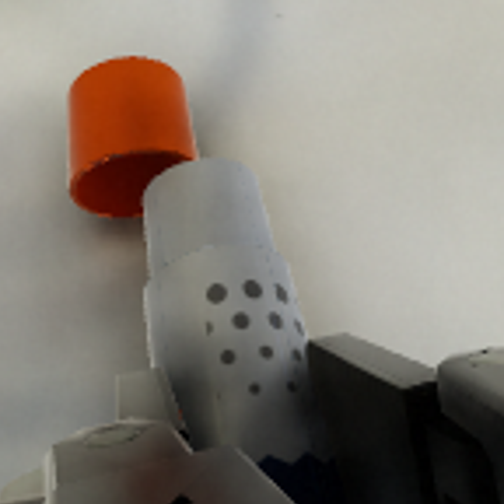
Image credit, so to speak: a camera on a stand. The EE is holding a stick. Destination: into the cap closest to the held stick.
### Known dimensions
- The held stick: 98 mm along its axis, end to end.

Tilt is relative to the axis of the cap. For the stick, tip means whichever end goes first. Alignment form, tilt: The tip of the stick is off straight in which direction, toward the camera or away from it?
The tip is off straight by 6° away from the camera.
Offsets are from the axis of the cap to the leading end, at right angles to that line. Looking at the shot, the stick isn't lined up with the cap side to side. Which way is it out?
Right
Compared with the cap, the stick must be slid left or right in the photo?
Left
